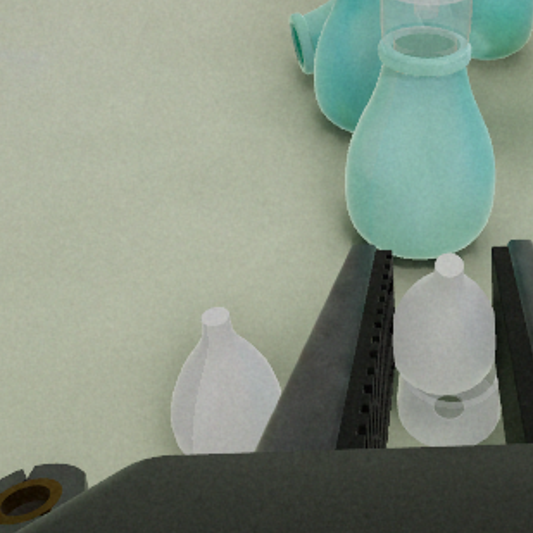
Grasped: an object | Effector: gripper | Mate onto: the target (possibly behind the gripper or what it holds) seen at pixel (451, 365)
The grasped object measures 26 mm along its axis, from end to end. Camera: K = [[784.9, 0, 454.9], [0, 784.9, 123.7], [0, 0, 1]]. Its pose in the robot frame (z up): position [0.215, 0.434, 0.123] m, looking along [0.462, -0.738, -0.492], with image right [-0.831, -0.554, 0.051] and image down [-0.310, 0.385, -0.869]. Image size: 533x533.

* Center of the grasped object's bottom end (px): (443, 345)
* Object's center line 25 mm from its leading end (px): (449, 268)
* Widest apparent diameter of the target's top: 102 px
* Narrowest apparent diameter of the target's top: 78 px
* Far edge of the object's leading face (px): (446, 298)
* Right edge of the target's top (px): (503, 369)
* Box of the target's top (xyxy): [400, 328, 502, 406]
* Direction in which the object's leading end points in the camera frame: [-0.05, 0.70, 0.71]
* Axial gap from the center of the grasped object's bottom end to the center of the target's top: 5 mm
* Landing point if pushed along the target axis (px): (442, 363)
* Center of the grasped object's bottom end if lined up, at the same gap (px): (453, 347)

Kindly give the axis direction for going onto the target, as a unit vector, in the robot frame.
[0.00, 0.00, -1.00]

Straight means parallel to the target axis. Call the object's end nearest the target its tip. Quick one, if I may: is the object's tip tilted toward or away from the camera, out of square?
Away

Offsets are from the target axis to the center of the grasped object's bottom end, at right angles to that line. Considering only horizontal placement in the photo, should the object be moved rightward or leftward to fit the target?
It should be moved rightward.

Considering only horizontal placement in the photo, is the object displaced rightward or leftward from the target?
It's displaced leftward.

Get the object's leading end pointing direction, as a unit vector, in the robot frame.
[0.16, -0.23, -0.96]

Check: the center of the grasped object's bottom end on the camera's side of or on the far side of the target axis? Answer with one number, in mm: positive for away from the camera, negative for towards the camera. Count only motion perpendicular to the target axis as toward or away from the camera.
0

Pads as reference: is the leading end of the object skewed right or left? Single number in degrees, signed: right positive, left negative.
-3

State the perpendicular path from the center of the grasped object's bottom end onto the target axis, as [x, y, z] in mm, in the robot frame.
[-1.7, -0.6, 0.0]
